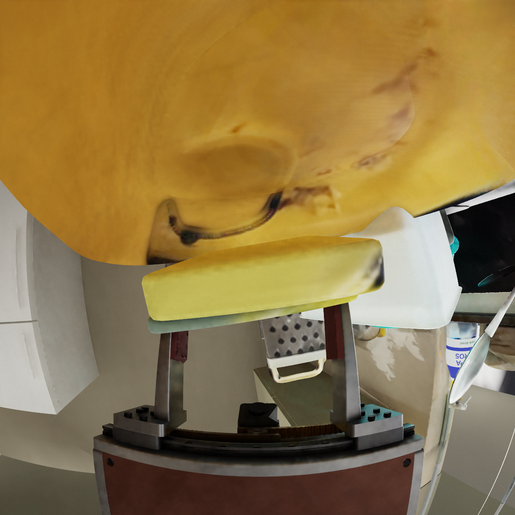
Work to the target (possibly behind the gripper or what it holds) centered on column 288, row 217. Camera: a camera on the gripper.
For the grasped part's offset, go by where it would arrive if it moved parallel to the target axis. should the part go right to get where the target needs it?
yes

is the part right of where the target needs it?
no

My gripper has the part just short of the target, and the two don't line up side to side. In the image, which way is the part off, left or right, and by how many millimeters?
Left, 17 mm

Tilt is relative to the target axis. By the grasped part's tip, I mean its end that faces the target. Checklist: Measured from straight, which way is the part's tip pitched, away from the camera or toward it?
The tip is pitched 10° toward the camera.

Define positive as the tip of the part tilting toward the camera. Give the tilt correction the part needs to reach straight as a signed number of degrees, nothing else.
-10

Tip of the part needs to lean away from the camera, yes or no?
Yes

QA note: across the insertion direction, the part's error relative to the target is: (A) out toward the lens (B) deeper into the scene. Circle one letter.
B
